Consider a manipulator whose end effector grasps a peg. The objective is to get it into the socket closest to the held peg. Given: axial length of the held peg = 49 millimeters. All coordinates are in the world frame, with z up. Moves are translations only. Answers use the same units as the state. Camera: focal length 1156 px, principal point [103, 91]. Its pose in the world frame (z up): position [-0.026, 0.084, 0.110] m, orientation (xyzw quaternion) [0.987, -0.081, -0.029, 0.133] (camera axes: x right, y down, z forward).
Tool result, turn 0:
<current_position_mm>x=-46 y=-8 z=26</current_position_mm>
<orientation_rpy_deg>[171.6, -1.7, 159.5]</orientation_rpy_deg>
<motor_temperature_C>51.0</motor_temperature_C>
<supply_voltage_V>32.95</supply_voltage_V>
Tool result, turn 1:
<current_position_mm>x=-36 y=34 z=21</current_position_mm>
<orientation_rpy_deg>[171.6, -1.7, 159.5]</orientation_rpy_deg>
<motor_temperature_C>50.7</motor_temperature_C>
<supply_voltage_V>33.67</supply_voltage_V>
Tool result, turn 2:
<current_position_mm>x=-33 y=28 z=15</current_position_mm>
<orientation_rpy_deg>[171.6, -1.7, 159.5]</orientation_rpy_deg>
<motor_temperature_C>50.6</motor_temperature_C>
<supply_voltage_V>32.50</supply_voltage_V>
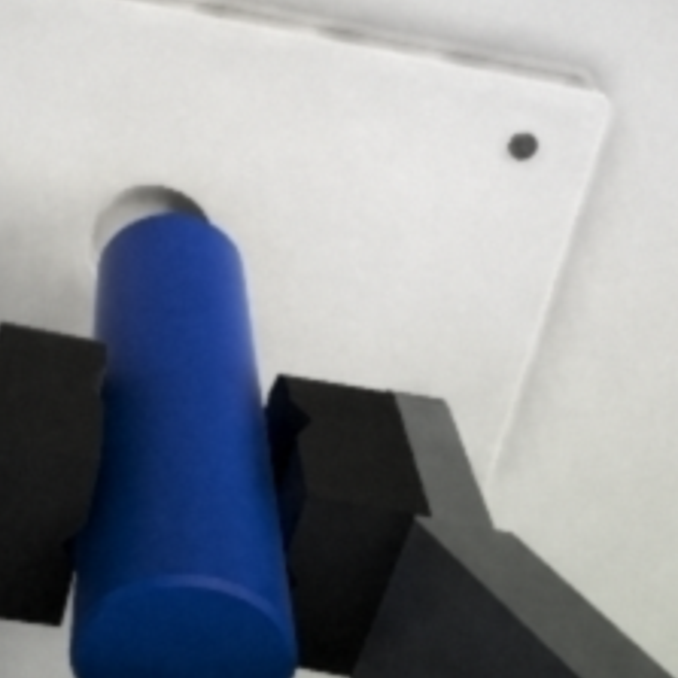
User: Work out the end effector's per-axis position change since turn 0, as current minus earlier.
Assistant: x=13 y=36 z=-11

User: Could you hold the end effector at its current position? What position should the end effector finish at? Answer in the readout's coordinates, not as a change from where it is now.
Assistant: x=-33 y=28 z=15

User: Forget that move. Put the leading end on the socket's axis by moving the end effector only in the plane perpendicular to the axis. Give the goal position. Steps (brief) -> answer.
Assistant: Now at x=-33 y=28 z=15
Move by x=-4 y=-9 z=0
x: -33 - 4 = -37
y: 28 - 9 = 19
z: 15 + 0 = 15
So: x=-37 y=19 z=15
